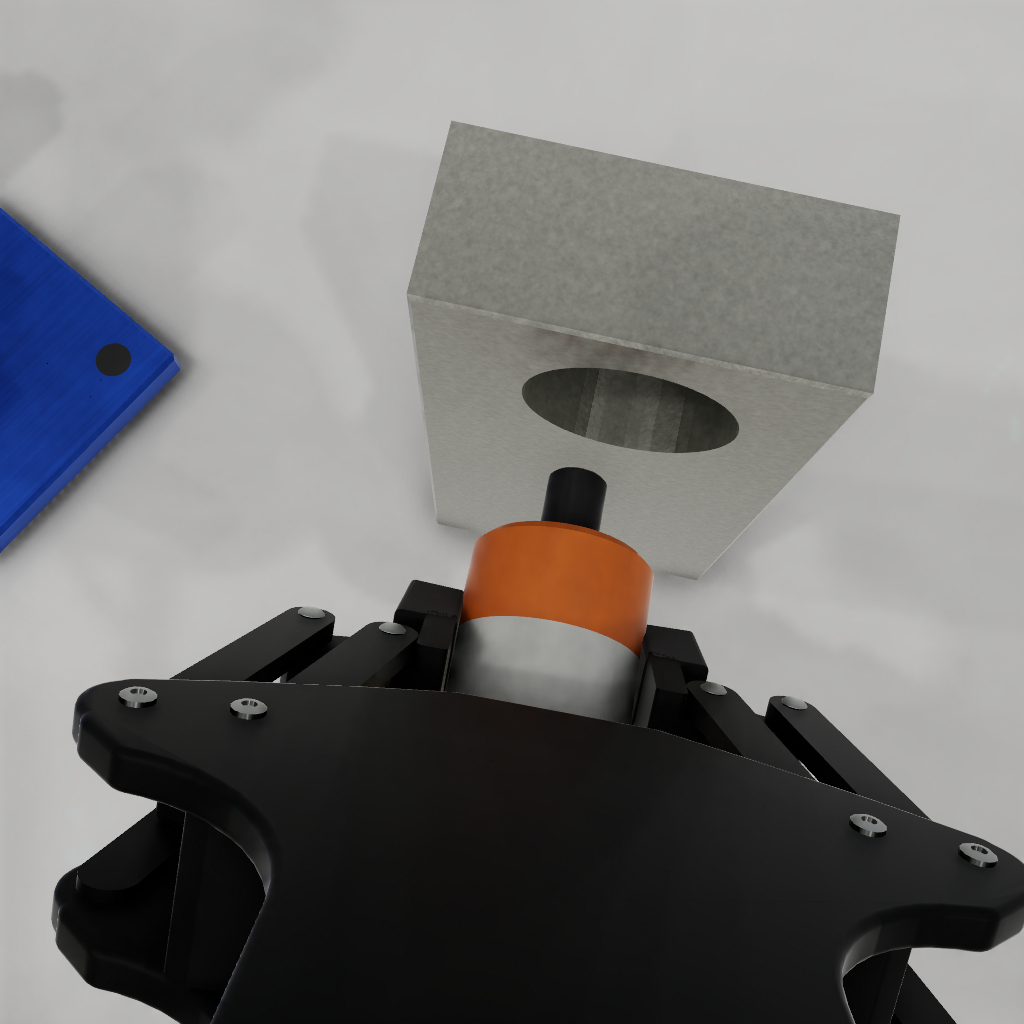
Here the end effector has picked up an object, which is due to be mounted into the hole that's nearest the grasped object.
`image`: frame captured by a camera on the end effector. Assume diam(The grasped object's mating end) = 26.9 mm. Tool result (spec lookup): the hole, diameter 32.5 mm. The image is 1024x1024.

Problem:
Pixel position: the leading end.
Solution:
(578, 479)

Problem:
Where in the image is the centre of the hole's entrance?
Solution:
(629, 413)

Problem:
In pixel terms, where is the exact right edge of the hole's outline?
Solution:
(737, 435)

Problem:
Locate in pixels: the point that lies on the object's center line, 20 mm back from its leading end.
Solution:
(556, 600)

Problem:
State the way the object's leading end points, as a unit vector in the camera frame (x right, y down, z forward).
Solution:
[0.18, -0.89, 0.41]

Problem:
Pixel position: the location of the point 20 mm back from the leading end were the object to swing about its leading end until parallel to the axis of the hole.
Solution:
(551, 605)

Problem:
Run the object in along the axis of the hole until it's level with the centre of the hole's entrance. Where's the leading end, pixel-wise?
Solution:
(590, 423)

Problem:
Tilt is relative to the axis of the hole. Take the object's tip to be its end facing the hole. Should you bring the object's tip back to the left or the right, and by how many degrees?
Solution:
The right, 2°

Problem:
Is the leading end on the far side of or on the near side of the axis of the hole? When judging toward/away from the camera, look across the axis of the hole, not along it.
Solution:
far side

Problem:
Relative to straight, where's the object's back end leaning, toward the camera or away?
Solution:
It's leaning toward the camera.
